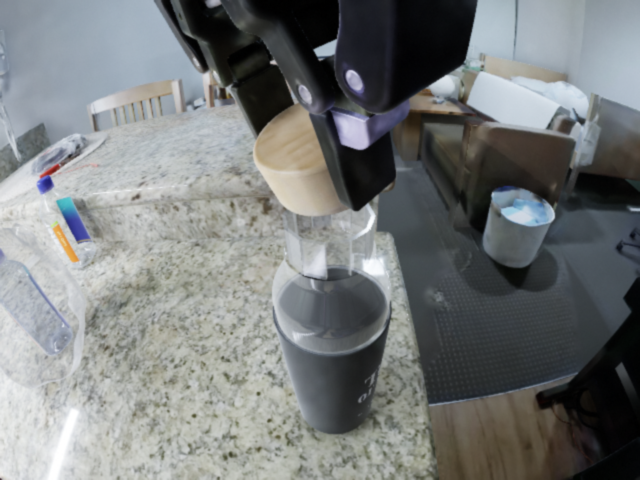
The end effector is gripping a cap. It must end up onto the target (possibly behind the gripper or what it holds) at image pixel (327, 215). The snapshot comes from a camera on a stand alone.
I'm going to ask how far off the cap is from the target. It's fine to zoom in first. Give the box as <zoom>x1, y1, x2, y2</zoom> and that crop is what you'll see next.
<zoom>240, 70, 440, 270</zoom>
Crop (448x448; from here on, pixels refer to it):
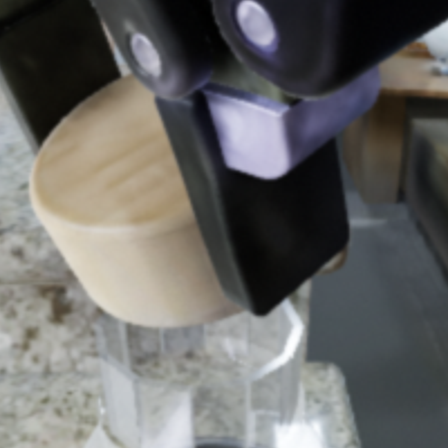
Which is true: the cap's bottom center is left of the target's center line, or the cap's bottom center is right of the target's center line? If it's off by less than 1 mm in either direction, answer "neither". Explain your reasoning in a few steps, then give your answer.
Bottom at x=203, y=224, target at x=196, y=325
Gap along the axis ≈ 23.8 mm
Pushed straight on, it lands at x=207, y=330
Its miss has a component of 10.4 px right
Scale that way ≈ 4.9 px/mm
Offset = 10.4 / 4.9 = 2.1 mm
So: right
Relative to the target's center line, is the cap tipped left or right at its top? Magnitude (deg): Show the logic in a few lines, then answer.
Bottom at x=203, y=224
20 mm back along its center line: x=166, y=140
If it were straight, that would be at x=199, y=121
The difference has a component of 33.9 px left
At about 5.94 px/mm, that's 33.9 / 5.94 = 5.7 mm
Its top leans asin(5.7 / 20) = 17° that way, so its bottom points right
So: 17 degrees left
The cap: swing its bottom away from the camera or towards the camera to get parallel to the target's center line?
towards
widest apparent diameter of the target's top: 207 px
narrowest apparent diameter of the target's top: 118 px
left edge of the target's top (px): x=92, y=329
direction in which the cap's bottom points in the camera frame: [0.33, 0.55, 0.76]
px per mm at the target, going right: 4.9
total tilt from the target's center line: 22 degrees
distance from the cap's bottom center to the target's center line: 2.8 mm
